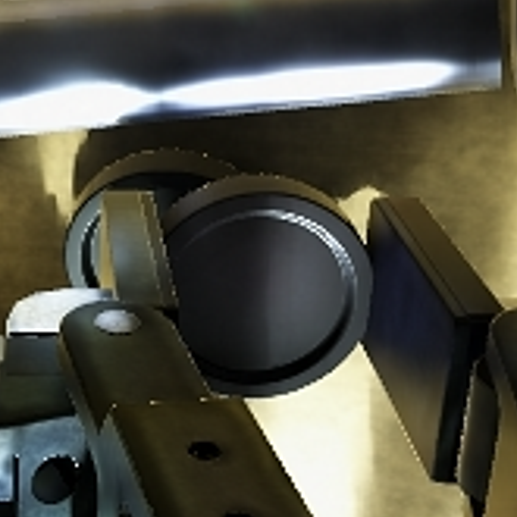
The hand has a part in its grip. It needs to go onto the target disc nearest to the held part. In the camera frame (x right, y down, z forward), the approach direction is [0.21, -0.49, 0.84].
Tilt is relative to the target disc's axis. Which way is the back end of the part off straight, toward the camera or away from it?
Toward the camera, by 8°.
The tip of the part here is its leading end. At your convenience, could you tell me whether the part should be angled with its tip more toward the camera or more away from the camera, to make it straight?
Toward
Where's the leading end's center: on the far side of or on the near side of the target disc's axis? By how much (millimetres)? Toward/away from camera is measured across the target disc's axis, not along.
3.4 mm to the near side
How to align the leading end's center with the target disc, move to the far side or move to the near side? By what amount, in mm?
3.4 mm to the far side
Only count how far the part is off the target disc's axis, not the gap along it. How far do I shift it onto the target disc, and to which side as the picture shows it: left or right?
11.5 mm to the left
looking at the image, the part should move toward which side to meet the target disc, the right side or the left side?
the left side
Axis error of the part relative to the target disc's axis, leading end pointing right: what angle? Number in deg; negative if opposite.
-11
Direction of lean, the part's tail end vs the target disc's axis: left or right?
right
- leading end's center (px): [249, 278]
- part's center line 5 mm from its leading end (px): [255, 294]
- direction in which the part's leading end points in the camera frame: [0.02, -0.38, 0.92]
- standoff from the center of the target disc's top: 5.8 mm
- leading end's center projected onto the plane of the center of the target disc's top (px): [251, 255]
